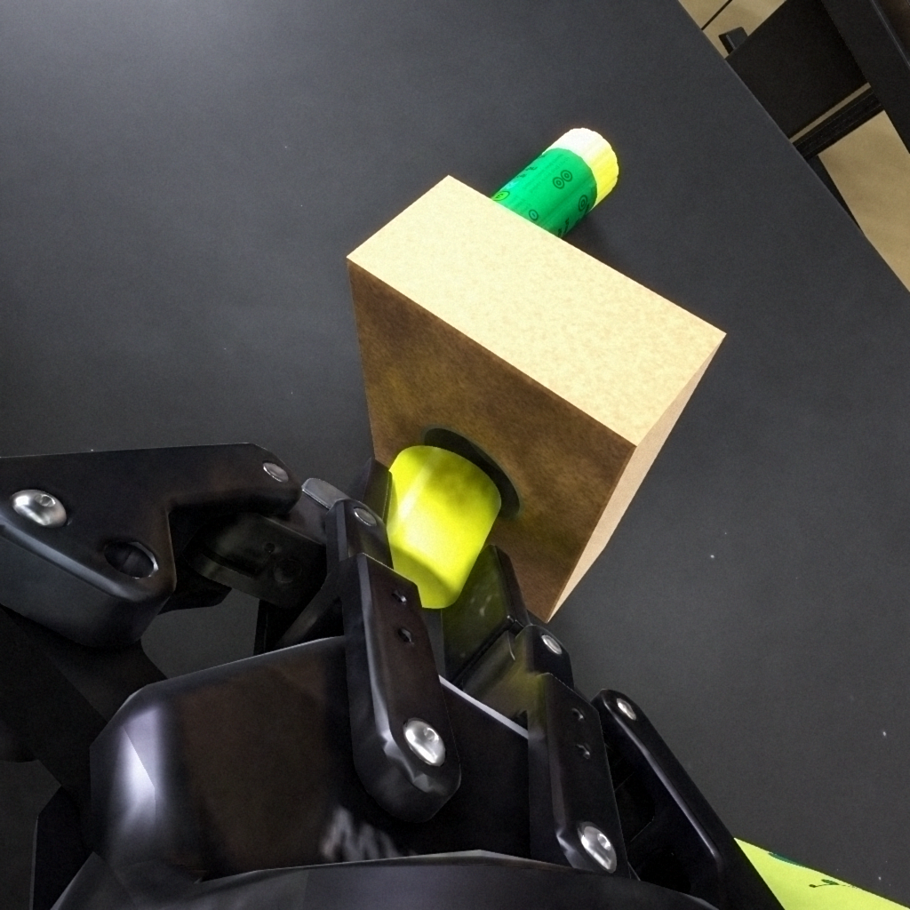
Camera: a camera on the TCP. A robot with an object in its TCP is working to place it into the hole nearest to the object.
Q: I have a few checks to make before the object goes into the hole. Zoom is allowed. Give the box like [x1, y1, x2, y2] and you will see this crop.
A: [310, 360, 580, 630]
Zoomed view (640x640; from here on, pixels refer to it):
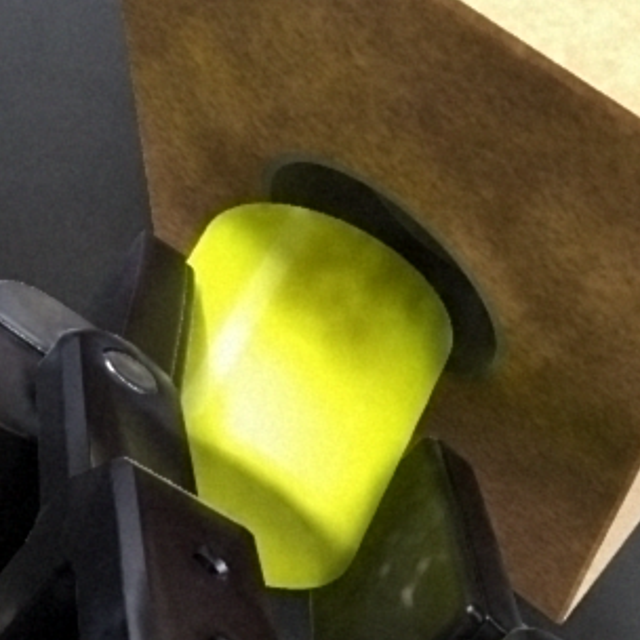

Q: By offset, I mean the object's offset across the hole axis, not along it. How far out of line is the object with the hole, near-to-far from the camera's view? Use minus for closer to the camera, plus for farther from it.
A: +5.2 mm

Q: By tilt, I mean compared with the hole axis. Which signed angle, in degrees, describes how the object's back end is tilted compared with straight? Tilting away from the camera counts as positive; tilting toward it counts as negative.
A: -10°

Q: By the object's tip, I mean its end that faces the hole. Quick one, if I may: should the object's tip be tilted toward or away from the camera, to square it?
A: Toward

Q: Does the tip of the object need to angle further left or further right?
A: Further right
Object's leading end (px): (326, 295)
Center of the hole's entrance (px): (379, 271)
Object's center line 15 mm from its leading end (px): (270, 401)
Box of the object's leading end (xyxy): [203, 201, 453, 379]
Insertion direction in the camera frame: [0.63, -0.67, 0.40]
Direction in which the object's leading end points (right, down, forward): [0.40, -0.74, 0.55]
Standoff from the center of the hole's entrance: 4.4 mm
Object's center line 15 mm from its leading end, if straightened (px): (238, 389)
